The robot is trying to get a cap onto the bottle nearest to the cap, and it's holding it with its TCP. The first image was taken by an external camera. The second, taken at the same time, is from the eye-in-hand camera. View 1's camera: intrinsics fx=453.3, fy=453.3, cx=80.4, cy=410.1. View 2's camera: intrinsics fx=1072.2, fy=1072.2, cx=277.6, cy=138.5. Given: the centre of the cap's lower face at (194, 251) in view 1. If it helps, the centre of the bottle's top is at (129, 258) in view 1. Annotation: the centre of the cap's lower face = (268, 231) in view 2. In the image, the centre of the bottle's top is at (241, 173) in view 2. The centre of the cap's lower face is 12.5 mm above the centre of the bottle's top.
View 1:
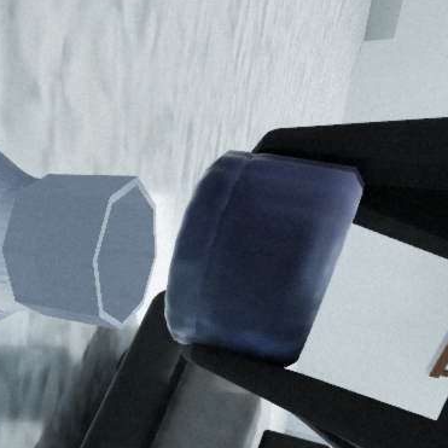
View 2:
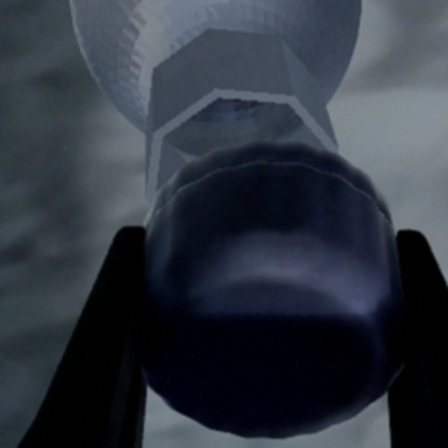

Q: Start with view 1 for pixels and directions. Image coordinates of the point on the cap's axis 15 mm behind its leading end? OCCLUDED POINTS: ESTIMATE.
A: (274, 268)
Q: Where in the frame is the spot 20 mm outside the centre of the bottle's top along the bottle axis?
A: (228, 269)
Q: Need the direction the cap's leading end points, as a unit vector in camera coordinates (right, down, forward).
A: [-0.88, -0.33, 0.35]
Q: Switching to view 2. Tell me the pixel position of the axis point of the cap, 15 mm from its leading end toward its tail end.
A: (270, 307)
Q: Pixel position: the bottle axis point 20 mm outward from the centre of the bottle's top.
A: (253, 253)
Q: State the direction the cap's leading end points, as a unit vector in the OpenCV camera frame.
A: [-0.02, -0.58, 0.81]
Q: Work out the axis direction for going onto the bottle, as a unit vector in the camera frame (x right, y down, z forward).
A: [-0.10, -0.50, 0.86]
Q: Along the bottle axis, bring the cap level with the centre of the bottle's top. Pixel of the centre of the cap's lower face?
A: (260, 183)
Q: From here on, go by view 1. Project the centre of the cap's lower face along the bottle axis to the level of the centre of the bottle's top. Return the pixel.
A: (135, 245)
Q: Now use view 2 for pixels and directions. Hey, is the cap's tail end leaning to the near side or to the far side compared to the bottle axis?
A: far side
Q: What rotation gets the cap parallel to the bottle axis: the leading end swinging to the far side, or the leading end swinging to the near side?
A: far side
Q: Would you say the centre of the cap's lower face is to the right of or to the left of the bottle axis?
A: right
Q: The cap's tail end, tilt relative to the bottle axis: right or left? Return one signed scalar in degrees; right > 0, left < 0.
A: -5
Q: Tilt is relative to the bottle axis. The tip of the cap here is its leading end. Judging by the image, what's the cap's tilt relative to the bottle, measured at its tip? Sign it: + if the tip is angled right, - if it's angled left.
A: 5°
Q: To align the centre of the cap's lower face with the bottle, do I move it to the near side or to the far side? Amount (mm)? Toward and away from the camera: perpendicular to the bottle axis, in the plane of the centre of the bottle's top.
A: 2 mm to the near side
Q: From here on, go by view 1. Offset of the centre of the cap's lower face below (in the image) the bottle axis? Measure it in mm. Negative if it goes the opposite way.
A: -2
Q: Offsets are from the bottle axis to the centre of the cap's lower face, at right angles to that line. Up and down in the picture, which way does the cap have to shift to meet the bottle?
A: Down
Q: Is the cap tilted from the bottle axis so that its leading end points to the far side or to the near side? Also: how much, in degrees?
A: 4 deg to the near side
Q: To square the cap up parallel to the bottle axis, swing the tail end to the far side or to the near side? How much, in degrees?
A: 4 deg to the near side
